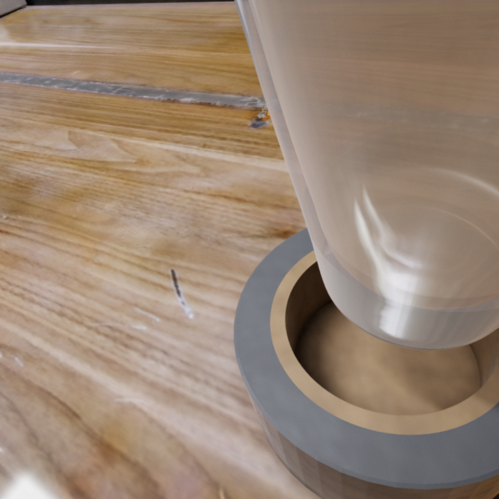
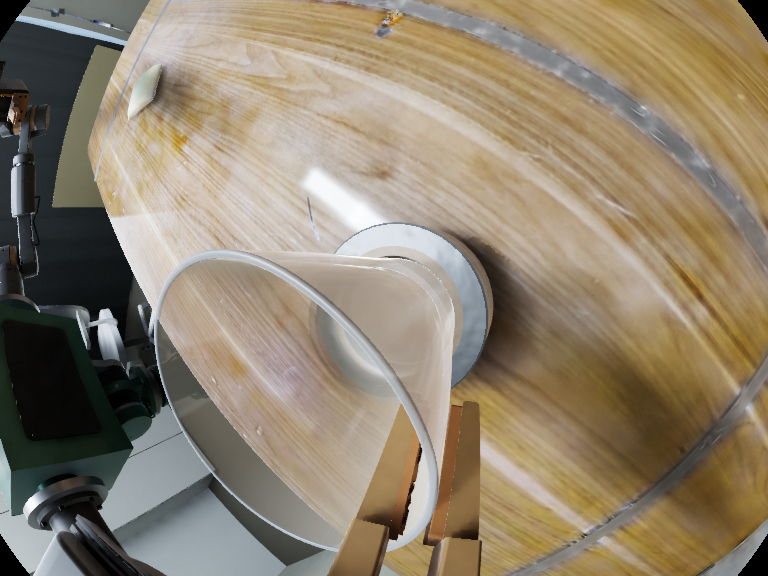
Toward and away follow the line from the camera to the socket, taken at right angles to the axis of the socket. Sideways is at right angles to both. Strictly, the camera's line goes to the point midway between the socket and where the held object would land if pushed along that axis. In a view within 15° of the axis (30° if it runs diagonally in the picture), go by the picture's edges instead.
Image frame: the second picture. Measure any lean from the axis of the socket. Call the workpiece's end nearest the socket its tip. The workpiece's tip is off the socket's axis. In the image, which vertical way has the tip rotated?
Up
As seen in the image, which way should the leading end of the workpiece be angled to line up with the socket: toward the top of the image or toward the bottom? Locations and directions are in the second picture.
bottom
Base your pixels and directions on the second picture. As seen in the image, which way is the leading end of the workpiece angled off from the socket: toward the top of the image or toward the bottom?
top
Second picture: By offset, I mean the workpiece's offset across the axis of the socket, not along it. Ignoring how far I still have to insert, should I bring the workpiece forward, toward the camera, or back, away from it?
I should bring it back.
